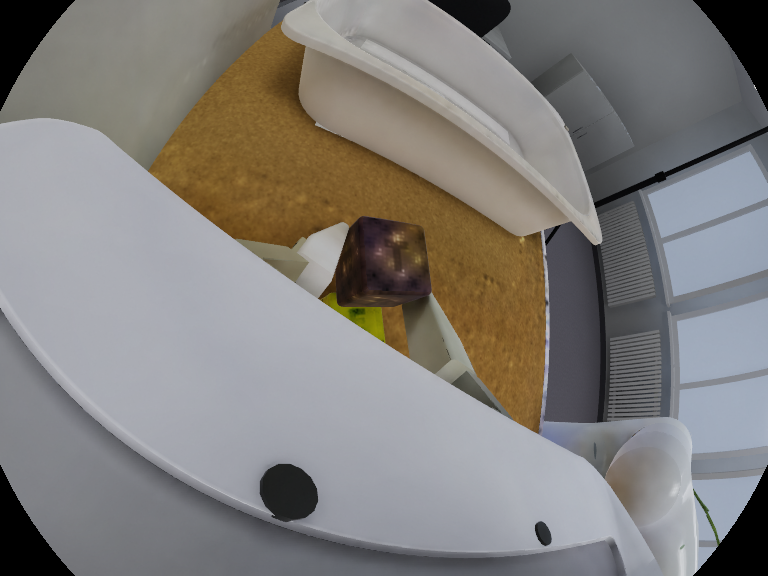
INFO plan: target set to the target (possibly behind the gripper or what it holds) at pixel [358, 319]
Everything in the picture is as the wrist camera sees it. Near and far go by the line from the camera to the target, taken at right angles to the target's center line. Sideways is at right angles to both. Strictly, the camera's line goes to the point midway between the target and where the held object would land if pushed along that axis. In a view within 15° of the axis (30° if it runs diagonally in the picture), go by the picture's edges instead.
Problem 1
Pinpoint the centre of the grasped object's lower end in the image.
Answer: [364, 275]
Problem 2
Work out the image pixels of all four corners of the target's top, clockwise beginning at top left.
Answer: [330, 292], [380, 291], [386, 344], [335, 349]
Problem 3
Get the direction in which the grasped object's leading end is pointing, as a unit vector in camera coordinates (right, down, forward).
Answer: [-0.48, 0.22, 0.85]
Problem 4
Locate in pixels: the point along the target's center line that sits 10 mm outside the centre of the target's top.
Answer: [365, 317]
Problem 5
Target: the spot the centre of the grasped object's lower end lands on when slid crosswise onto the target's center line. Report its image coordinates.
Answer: [377, 313]
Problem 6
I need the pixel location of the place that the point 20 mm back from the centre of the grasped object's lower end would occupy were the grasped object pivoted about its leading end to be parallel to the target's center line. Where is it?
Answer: [381, 265]
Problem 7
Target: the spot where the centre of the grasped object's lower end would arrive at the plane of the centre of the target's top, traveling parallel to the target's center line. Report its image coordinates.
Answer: [347, 286]
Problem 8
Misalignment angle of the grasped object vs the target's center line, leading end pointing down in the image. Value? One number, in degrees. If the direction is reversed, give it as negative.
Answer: 0.1
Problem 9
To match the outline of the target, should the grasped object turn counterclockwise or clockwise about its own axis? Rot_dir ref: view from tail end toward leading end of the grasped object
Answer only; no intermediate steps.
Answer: counterclockwise
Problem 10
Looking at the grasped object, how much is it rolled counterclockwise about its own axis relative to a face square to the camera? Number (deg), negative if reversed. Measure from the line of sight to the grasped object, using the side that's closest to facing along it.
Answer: -31.1
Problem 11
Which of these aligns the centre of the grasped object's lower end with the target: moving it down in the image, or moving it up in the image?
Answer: down
